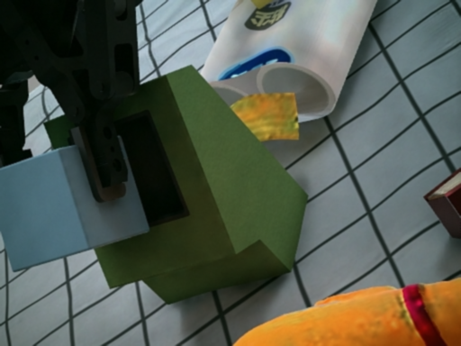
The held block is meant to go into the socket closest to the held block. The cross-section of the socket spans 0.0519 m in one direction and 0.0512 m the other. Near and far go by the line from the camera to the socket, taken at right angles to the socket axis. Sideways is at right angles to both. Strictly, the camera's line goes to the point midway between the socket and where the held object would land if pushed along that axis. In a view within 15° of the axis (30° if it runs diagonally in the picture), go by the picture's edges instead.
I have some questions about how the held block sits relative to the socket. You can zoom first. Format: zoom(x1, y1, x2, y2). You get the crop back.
zoom(0, 30, 260, 290)
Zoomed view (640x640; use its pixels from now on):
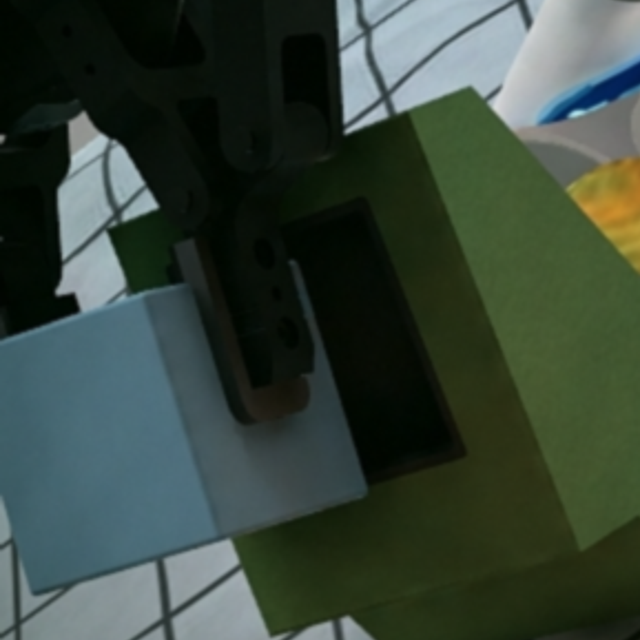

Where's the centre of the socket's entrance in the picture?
(312, 359)

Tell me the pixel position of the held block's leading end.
(241, 406)

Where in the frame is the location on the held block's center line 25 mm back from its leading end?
(166, 425)

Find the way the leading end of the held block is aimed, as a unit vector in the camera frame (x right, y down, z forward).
[0.51, -0.14, 0.85]

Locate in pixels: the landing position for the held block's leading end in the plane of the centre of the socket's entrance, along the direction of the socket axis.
(255, 399)

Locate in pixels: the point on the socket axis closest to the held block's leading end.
(299, 365)

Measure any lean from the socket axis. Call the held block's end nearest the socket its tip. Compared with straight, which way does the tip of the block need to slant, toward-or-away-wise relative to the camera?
Toward the camera

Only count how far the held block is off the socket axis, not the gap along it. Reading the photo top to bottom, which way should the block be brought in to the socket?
Toward the top

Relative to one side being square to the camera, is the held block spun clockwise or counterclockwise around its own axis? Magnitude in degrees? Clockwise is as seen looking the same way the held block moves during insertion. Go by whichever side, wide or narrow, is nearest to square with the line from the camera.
3.5° counterclockwise

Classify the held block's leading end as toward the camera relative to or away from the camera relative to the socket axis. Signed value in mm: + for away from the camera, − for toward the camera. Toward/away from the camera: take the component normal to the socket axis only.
+19

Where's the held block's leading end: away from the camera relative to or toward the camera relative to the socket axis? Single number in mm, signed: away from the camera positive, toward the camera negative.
+19

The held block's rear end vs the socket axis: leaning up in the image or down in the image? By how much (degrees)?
7.1° up

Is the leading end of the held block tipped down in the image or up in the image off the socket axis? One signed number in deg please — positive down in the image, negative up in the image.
+7.1
